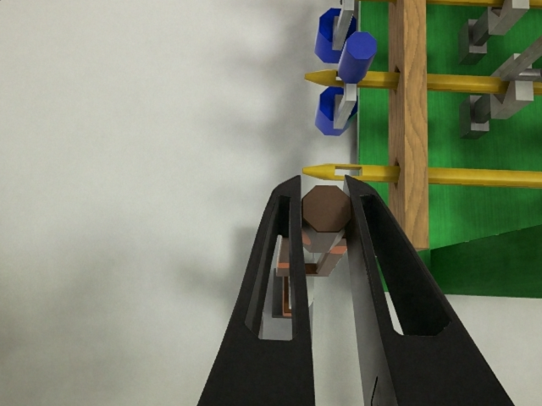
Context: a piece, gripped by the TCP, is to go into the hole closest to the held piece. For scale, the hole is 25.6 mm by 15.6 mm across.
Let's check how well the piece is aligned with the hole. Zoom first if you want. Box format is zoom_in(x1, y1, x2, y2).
zoom_in(250, 250, 350, 350)
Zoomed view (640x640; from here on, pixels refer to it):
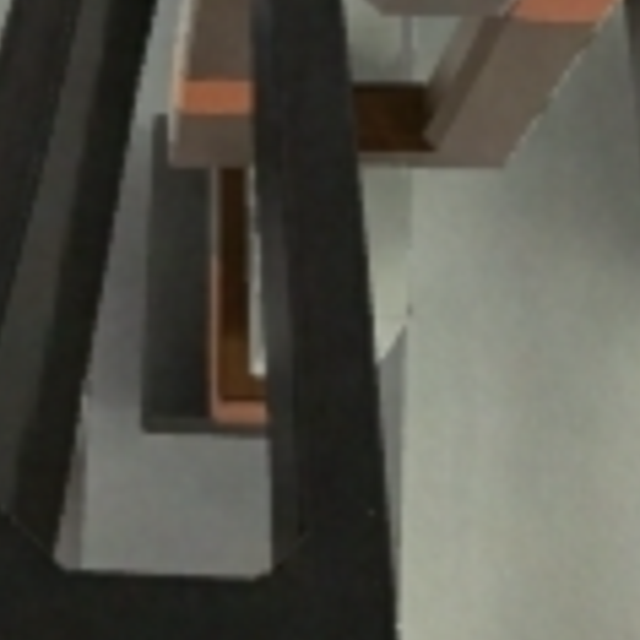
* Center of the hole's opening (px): (242, 275)
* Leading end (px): (274, 293)
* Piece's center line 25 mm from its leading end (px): (297, 236)
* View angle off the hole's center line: 3 degrees
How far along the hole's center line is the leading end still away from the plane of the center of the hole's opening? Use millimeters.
Hard to tell when looking along the axis: about 1 to 28 mm. A side view would help.
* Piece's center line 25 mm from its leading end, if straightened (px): (294, 300)
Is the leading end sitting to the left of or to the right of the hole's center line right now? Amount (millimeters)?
1.9 mm right
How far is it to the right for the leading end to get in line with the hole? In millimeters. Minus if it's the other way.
-1.9
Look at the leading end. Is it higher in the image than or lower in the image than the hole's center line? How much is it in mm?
1.2 mm lower
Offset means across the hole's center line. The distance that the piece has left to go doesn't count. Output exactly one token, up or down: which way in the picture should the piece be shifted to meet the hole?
up
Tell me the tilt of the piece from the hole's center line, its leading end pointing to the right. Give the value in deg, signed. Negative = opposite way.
-1
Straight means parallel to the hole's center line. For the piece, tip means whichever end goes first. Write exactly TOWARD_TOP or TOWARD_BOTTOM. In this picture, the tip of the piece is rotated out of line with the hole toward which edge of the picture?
TOWARD_BOTTOM
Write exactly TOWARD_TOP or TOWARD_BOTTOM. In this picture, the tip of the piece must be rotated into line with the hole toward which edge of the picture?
TOWARD_TOP
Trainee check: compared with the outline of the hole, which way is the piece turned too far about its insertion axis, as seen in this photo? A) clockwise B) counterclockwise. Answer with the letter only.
B
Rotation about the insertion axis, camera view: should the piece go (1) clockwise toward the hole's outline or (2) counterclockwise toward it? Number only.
1
